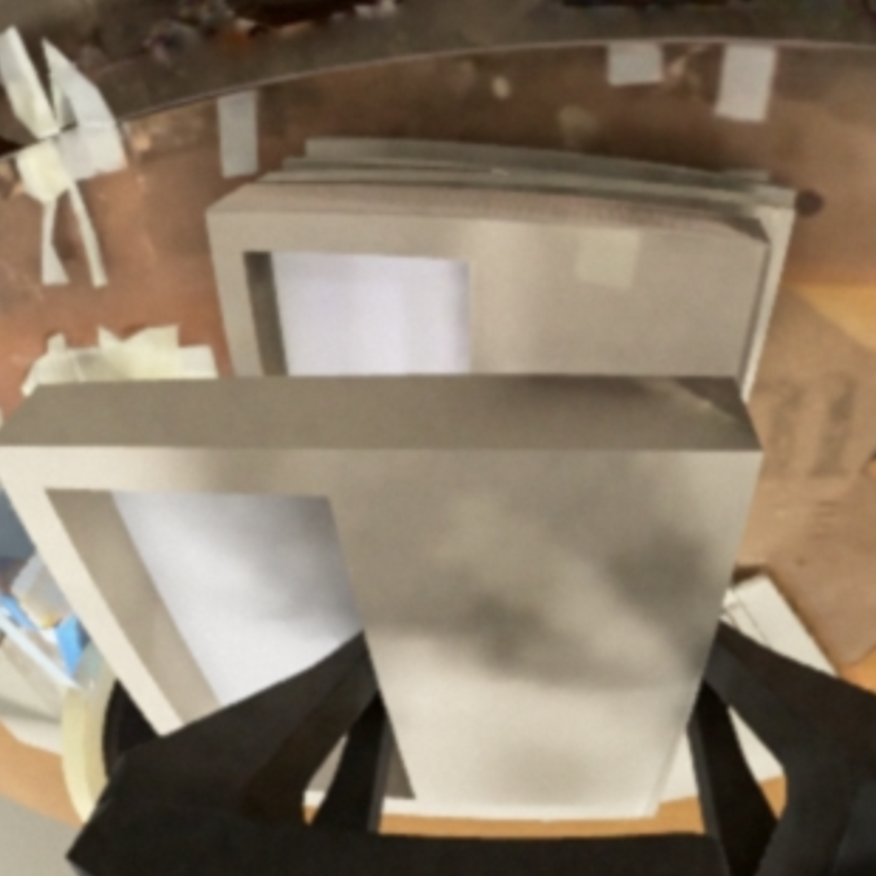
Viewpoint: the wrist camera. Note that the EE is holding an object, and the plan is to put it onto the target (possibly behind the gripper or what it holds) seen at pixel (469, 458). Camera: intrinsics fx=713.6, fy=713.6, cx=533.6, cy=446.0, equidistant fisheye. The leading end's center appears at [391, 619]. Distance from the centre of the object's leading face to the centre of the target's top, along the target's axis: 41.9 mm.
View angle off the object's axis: 53°
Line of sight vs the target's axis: 39°
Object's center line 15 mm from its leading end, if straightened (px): [371, 677]
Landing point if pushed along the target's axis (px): [437, 491]

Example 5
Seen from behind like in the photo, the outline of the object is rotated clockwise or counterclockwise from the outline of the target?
counterclockwise

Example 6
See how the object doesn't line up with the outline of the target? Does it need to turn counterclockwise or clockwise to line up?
clockwise

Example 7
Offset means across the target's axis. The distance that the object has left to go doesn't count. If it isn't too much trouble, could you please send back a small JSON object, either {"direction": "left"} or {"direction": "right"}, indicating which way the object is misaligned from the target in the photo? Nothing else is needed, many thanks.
{"direction": "left"}

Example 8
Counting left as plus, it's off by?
5 mm

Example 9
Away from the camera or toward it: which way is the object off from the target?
away

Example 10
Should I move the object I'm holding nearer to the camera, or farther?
I should move it nearer.

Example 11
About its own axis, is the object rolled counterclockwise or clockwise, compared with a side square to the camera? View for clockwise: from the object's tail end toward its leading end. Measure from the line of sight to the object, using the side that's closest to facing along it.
Counterclockwise
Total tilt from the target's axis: 7°
